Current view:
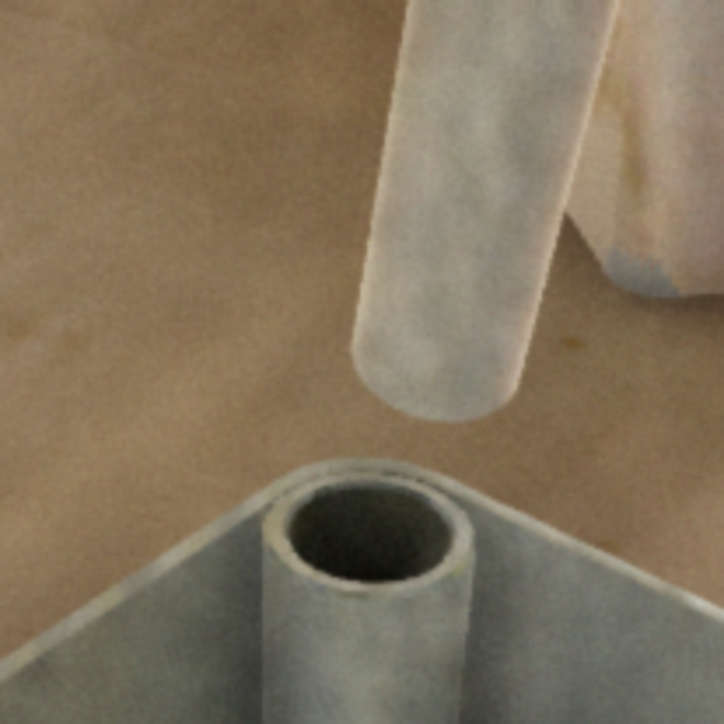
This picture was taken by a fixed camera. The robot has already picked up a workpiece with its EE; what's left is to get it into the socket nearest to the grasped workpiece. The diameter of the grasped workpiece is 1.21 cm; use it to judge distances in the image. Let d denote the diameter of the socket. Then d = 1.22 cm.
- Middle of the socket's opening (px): (370, 530)
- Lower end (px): (436, 363)
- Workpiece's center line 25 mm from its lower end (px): (495, 85)
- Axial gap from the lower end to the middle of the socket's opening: 15 mm
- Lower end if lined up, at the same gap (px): (378, 363)
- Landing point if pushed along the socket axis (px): (424, 529)
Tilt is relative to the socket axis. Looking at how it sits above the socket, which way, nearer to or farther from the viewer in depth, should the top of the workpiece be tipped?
Away from the viewer
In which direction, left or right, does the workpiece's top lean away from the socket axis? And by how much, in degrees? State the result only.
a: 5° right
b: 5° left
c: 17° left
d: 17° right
a
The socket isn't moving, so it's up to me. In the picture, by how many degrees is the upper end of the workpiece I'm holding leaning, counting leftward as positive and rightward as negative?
-5°
